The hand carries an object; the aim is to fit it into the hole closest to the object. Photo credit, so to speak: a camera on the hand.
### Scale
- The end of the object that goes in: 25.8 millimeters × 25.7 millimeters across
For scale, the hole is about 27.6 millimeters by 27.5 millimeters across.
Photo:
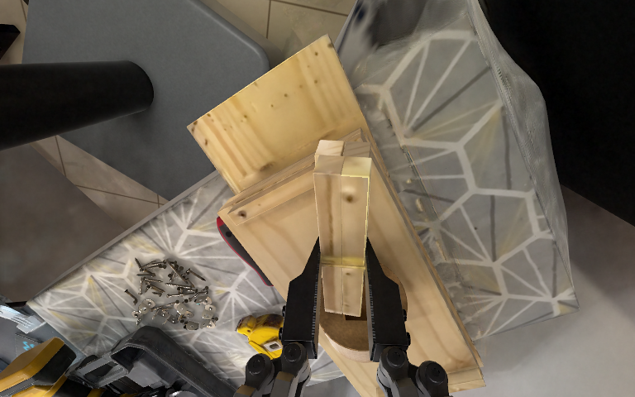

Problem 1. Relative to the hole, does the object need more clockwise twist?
No.
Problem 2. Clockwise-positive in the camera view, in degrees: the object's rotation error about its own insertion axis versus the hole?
7°
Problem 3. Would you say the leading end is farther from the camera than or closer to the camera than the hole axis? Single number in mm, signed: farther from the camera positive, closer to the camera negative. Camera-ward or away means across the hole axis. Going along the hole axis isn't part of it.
1.7
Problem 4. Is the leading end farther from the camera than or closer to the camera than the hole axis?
farther
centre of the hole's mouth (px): (359, 299)
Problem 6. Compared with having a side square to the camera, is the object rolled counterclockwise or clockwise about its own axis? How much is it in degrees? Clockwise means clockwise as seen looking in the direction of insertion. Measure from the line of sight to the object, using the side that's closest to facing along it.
7 degrees clockwise
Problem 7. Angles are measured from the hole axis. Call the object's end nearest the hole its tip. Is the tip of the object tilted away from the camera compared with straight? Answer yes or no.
no
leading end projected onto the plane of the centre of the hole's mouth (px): (344, 300)
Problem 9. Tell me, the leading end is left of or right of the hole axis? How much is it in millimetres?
10.8 mm left
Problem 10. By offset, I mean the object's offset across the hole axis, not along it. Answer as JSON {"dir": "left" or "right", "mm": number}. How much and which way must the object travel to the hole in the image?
{"dir": "right", "mm": 10.8}
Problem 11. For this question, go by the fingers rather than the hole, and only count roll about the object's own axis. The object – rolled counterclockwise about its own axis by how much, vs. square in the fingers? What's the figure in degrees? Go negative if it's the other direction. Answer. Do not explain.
-8
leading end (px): (343, 296)
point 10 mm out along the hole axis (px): (359, 294)
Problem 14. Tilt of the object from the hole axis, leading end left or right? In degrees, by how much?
7 degrees left
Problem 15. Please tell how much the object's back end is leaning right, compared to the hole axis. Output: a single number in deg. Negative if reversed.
7
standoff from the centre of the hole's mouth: 7.6 mm
